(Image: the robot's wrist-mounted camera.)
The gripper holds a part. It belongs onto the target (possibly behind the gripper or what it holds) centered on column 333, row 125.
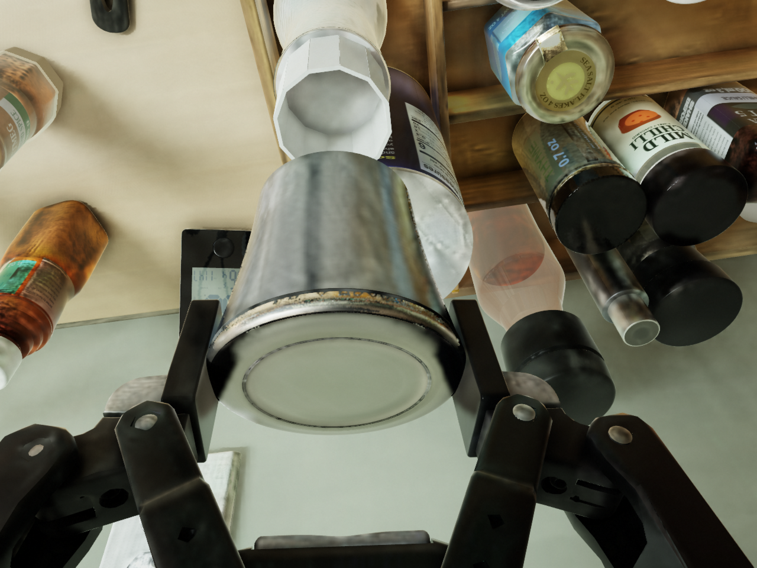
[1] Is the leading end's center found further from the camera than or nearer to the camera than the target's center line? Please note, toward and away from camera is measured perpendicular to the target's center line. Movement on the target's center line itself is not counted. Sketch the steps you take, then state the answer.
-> Leading end at (335, 210), target at (333, 125)
Gap along the axis ≈ 39.3 mm
Pushed straight on, it lands at (334, 154)
Its miss has a component of 28.9 px further from the camera
Scale that way ≈ 2.61 px/mm
Offset = 28.9 / 2.61 = 11.1 mm
Final answer: further
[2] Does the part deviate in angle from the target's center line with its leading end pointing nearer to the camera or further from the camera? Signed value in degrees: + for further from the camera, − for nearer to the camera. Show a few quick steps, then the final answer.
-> Leading end at (335, 210)
50 mm back along its center line: (337, 347)
If it were straight, that would be at (336, 316)
The difference has a component of 34.4 px further from the camera
At about 2.9 px/mm, that's 34.4 / 2.9 = 11.9 mm
Its tail end leans asin(11.9 / 50) = 14° that way, so its leading end points nearer to the camera
Final answer: -14
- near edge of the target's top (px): (332, 65)
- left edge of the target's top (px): (273, 124)
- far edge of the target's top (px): (334, 177)
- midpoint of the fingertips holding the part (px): (335, 314)
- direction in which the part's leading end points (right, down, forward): [-0.06, -0.79, 0.61]
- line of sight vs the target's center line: 23 degrees
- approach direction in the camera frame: [-0.07, -0.62, 0.78]
